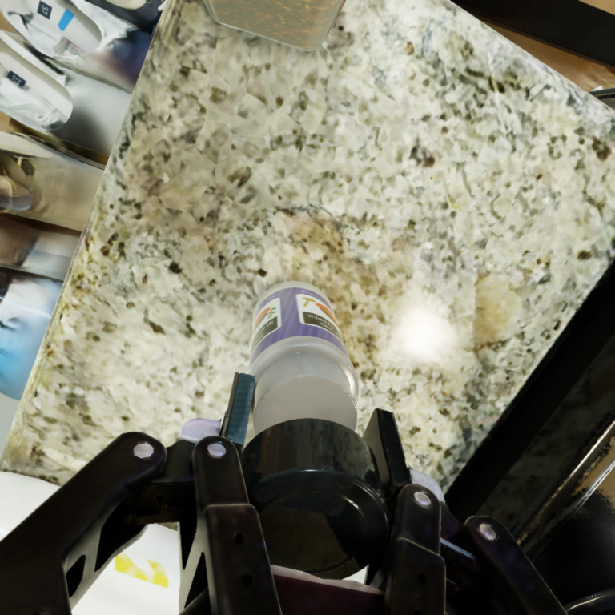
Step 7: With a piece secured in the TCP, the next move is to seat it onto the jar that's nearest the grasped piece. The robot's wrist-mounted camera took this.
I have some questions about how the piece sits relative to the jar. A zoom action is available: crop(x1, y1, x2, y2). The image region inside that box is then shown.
crop(210, 330, 440, 560)
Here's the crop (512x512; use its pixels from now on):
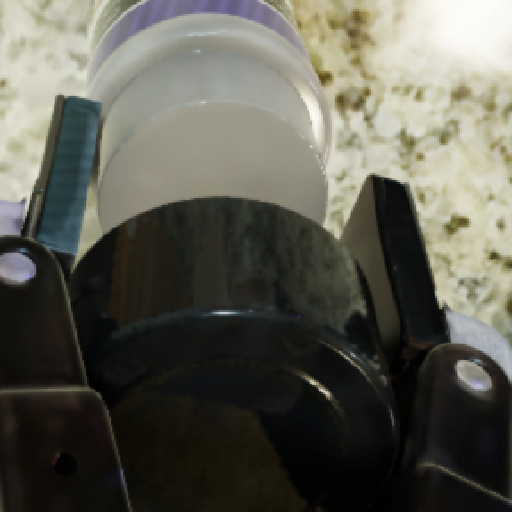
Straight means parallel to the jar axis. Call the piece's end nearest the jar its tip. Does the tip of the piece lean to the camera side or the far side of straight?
It leans to the camera side, by 3°.
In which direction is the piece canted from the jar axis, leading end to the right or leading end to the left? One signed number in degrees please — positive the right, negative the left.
+3
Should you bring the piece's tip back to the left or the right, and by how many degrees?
The left, 3°
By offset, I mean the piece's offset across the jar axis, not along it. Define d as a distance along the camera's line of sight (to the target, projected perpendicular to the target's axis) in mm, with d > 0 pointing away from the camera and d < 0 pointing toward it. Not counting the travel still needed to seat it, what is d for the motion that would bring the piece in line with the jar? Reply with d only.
-1.8
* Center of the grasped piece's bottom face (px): (216, 325)
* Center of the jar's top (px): (214, 204)
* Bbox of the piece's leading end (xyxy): [58, 195, 372, 440]
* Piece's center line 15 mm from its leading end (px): (219, 410)
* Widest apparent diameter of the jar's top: 232 px
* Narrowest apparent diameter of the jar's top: 196 px
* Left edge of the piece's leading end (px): (60, 339)
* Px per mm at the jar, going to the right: 6.0
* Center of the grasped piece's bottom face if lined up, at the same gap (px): (227, 313)
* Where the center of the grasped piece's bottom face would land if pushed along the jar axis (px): (205, 214)
